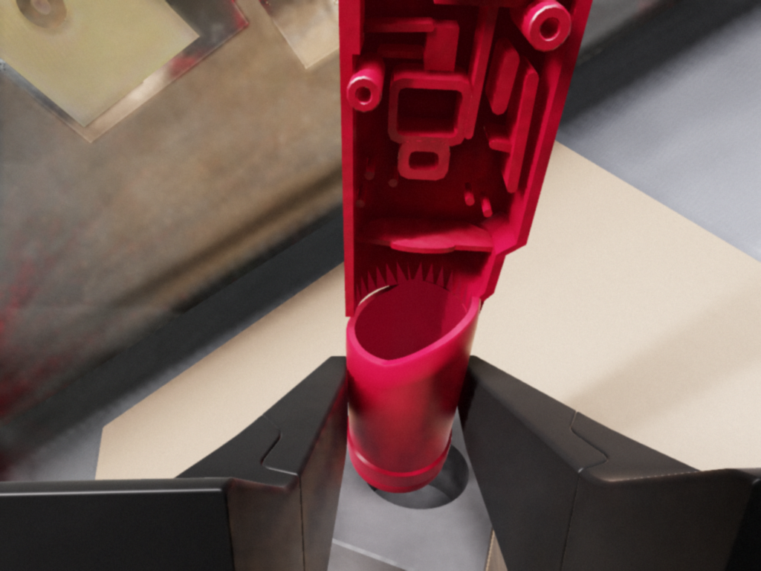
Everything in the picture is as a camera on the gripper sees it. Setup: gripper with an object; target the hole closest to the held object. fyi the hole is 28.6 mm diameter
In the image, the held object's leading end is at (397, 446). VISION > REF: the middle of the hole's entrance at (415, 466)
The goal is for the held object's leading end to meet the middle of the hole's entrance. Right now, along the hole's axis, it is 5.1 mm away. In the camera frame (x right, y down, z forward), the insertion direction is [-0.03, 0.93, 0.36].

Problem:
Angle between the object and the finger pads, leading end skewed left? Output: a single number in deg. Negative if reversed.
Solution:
0
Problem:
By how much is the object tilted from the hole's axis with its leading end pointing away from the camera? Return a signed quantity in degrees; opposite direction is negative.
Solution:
19
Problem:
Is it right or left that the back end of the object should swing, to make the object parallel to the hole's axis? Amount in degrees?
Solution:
Left, 2°
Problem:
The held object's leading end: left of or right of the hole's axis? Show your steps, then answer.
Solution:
Leading end at (397, 446), hole at (415, 466)
Gap along the axis ≈ 5.1 mm
Pushed straight in, it lands at (396, 461)
Its miss has a component of 19.4 px left
Scale that way ≈ 3.71 px/mm
Offset = 19.4 / 3.71 = 5.2 mm
Answer: Left
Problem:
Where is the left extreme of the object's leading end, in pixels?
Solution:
(348, 440)
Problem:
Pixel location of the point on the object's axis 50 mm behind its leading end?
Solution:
(411, 311)
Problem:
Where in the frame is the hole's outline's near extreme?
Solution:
(413, 508)
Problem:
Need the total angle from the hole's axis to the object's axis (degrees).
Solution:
19°
